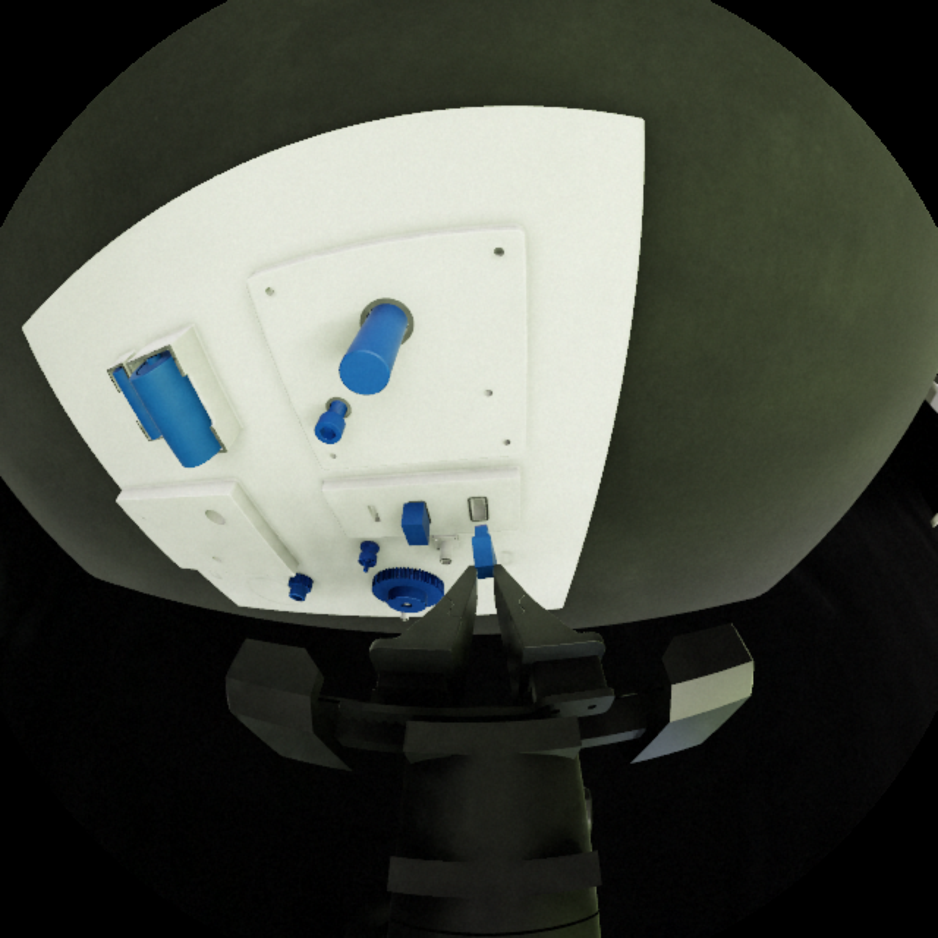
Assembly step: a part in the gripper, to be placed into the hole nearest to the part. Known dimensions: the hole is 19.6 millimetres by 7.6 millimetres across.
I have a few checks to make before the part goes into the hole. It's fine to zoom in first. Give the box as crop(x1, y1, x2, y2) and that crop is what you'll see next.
crop(410, 470, 560, 620)
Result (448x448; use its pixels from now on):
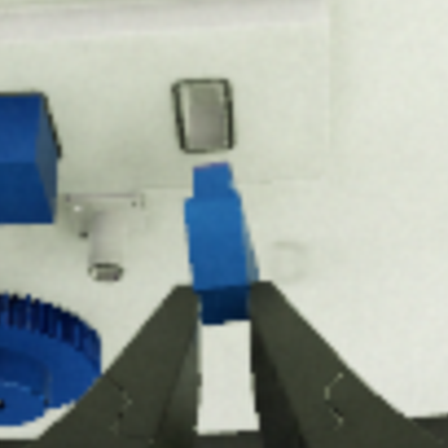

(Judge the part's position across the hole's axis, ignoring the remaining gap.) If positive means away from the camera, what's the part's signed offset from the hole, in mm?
-2.5 mm

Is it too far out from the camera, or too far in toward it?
Too far in toward the camera, 2.5 mm.

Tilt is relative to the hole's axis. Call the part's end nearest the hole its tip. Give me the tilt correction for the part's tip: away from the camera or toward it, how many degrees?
Toward the camera, 12°

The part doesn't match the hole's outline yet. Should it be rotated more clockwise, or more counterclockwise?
It should be rotated more clockwise.

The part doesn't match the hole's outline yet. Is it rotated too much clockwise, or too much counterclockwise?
It's rotated too much counterclockwise.
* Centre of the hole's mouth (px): (204, 117)
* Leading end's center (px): (220, 199)
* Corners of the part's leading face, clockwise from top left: (192, 166), (229, 160), (247, 230), (212, 235)
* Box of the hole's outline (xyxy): [181, 83, 226, 147]
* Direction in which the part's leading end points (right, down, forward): [0.00, -0.54, 0.84]
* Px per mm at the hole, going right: 5.1
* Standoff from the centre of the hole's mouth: 21.6 mm
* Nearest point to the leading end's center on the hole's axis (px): (207, 207)
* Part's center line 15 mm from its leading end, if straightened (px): (224, 269)
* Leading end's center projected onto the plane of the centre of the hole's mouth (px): (216, 108)
